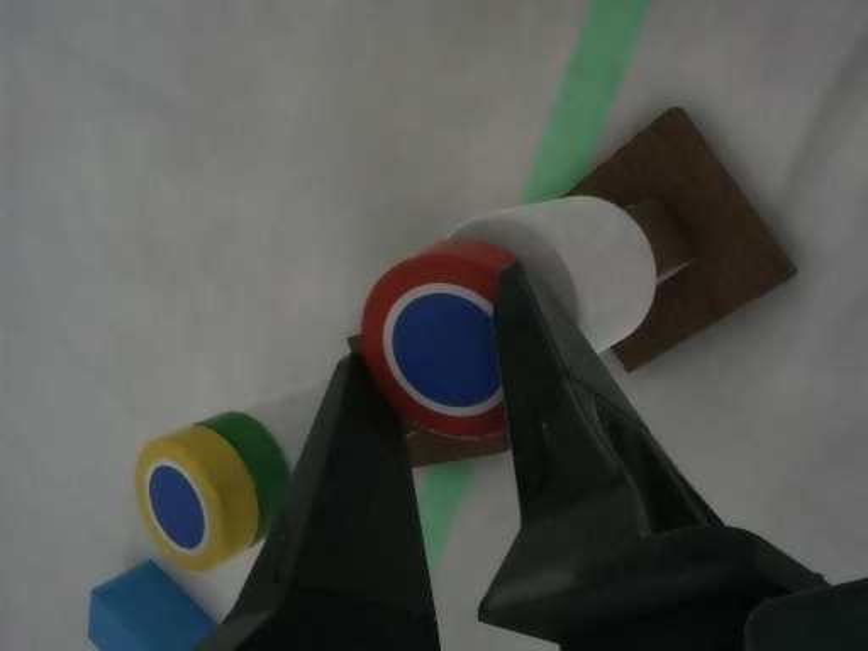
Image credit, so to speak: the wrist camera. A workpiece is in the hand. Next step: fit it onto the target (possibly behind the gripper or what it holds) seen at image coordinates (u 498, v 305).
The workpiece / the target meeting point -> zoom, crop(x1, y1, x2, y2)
crop(310, 0, 720, 410)
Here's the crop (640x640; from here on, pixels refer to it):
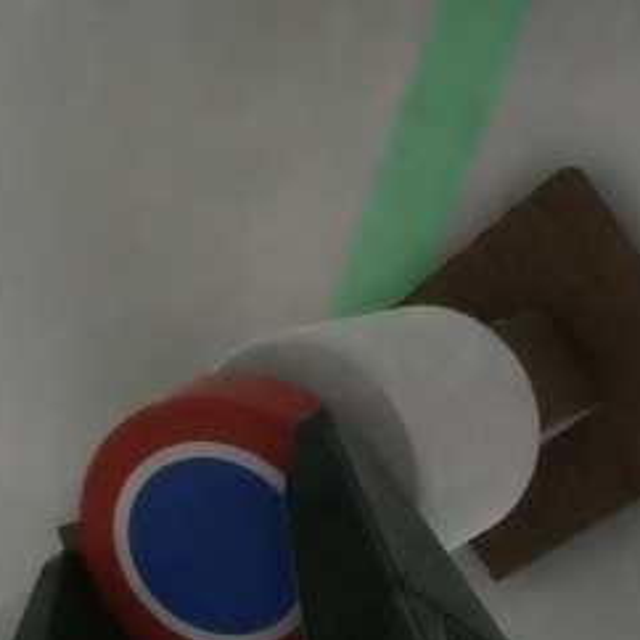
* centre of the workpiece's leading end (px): [250, 511]
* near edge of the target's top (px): [414, 427]
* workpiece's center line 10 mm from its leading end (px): [223, 539]
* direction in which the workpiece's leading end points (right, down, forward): [0.38, -0.37, 0.85]
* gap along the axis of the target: 7 mm
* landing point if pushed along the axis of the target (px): [277, 500]
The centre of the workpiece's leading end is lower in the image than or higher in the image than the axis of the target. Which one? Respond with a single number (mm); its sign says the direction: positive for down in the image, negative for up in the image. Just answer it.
2
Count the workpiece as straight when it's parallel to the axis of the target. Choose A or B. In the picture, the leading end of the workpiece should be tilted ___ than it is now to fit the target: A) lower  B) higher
A
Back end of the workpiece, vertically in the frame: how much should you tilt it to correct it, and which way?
12.2°, up
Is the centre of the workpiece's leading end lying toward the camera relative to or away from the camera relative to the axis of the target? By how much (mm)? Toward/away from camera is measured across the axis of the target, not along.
4 mm away
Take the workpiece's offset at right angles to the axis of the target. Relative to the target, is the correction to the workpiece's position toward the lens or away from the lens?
Toward the lens
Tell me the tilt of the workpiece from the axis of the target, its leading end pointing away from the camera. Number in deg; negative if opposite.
8.7
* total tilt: 14.9 degrees
